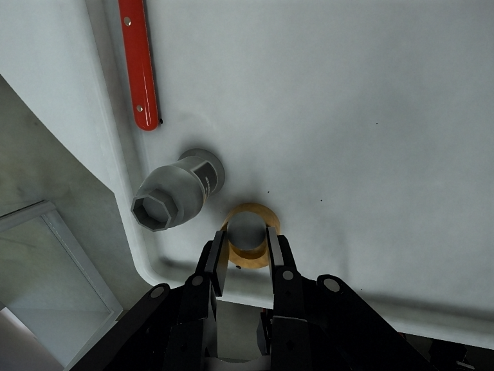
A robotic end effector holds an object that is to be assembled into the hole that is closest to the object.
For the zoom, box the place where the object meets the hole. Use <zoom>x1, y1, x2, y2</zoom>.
<zoom>180, 120, 330, 270</zoom>
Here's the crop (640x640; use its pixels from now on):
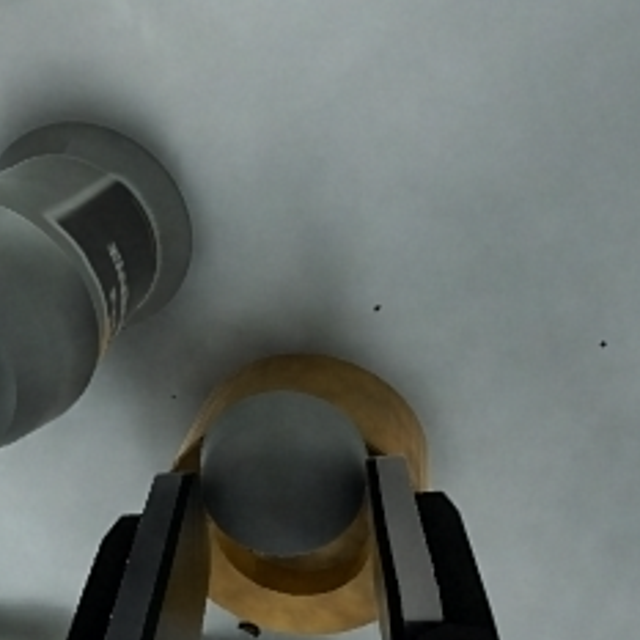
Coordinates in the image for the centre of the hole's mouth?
(291, 534)
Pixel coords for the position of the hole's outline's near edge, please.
(307, 471)
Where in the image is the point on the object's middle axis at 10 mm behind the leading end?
(282, 499)
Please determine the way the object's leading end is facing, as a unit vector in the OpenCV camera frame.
[0.03, -0.39, 0.92]
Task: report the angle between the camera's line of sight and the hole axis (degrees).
42
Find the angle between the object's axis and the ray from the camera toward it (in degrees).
37
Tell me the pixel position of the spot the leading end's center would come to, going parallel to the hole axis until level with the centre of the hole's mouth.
(288, 447)
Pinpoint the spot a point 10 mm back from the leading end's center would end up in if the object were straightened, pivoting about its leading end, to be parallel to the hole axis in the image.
(273, 498)
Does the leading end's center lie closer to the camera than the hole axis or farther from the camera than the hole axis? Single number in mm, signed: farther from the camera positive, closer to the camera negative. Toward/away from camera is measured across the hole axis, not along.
-19.6
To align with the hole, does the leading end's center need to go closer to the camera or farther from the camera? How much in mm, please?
19.6 mm farther
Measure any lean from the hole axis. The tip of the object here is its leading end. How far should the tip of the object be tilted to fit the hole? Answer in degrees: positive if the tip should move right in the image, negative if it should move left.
+8°
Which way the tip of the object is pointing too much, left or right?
It points too much to the left.
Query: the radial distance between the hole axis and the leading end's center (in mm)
20.1
